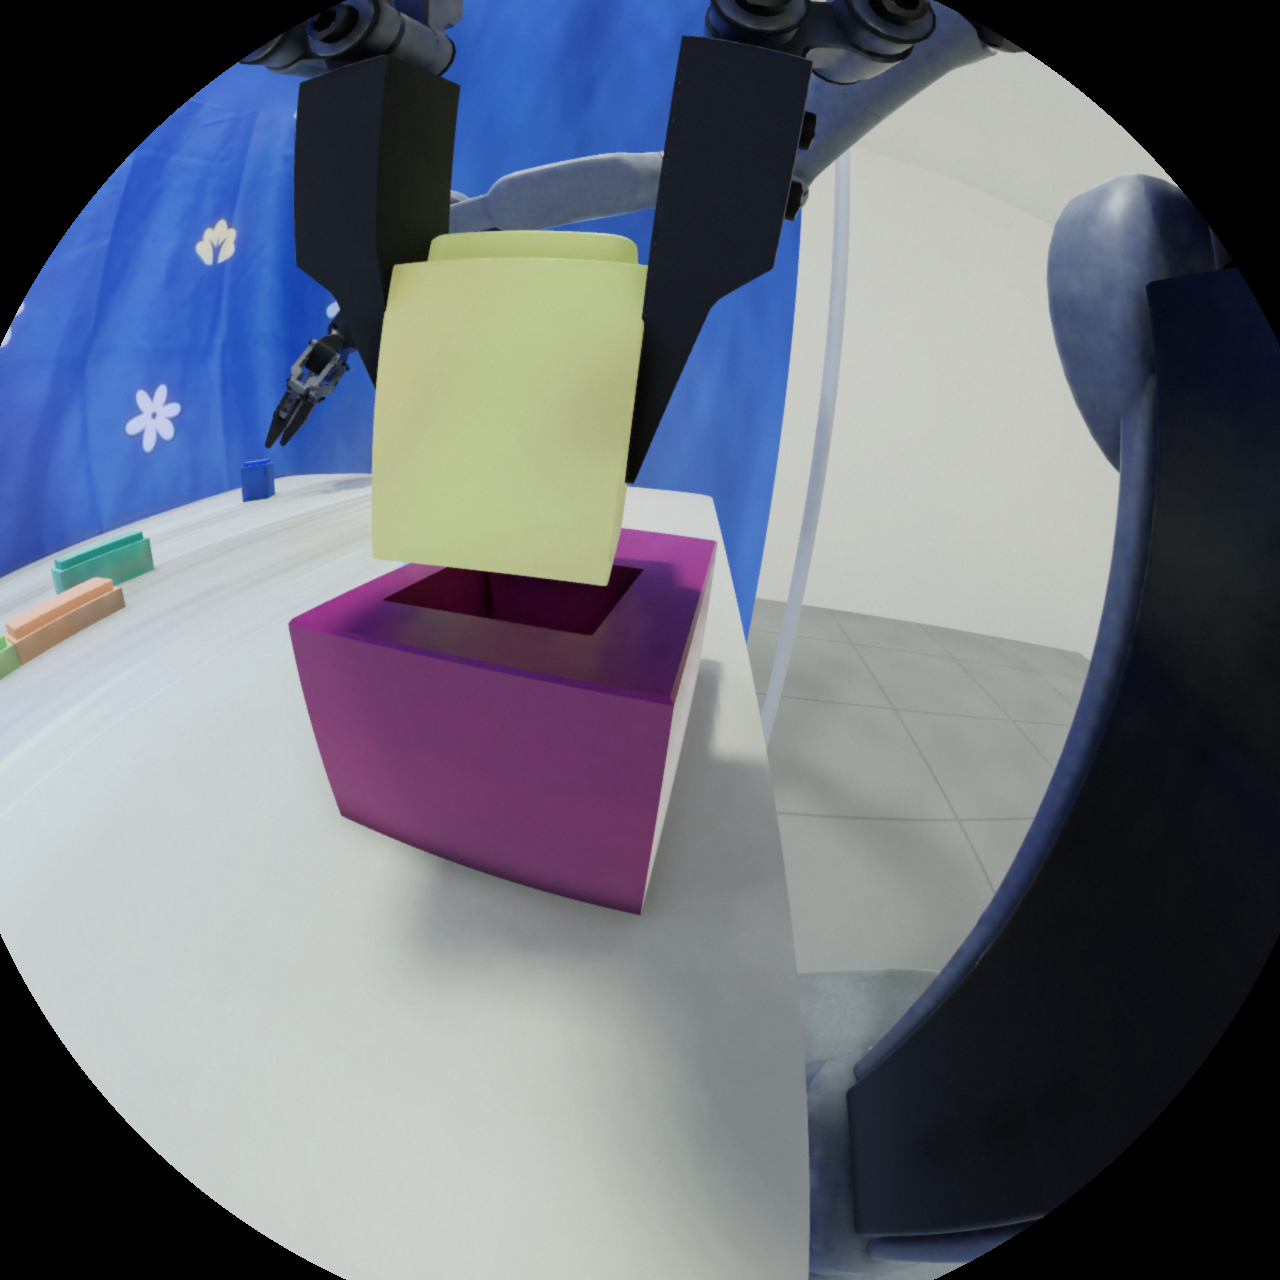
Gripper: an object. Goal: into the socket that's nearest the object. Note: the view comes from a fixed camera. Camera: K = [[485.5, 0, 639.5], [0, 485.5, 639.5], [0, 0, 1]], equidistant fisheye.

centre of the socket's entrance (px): [524, 581]
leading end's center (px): [513, 541]
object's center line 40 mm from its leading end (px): [543, 280]
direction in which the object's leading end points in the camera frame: [-0.14, 0.90, 0.42]
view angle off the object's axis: 75.3 degrees
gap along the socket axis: 7 mm
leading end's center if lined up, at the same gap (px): [525, 538]
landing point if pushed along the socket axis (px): [513, 584]

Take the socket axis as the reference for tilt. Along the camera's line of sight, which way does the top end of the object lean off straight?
Toward the camera

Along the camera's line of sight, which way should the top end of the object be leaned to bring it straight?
Away from the camera

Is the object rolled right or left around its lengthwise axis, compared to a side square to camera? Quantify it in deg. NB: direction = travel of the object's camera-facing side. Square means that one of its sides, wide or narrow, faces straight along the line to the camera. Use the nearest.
left, 14.1 degrees

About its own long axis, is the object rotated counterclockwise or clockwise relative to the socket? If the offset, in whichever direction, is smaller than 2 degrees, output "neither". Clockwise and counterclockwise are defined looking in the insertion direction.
counterclockwise

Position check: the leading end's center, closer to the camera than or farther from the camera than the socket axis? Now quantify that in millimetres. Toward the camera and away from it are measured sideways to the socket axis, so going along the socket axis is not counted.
closer, 2 mm

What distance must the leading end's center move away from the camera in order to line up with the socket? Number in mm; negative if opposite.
2

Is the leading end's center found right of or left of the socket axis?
left

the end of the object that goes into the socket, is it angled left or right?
left

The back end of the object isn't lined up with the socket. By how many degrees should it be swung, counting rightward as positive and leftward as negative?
-2.6°
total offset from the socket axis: 2 mm
